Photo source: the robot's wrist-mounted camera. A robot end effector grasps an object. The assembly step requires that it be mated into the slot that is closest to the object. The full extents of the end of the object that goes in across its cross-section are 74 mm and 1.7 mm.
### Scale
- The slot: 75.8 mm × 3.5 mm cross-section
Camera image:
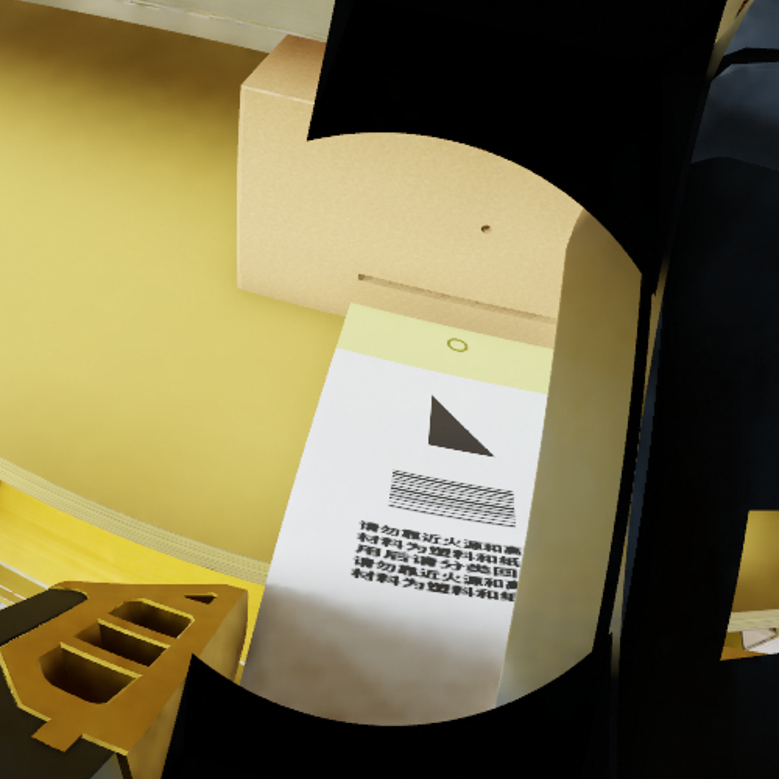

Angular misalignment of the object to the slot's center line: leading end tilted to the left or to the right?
Left
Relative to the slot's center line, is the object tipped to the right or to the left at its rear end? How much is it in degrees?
Right, 2°
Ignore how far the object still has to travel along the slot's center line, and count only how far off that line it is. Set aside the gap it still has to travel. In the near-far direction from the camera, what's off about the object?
It's too near the camera.
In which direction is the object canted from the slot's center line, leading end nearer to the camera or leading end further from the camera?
Further
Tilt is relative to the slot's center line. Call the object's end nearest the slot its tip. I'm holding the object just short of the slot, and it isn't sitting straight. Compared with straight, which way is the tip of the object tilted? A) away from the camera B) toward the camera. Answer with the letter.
A
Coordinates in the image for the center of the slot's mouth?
(460, 301)
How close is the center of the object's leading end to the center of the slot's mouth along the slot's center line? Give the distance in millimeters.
16 mm
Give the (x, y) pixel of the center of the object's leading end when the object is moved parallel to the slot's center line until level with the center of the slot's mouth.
(461, 296)
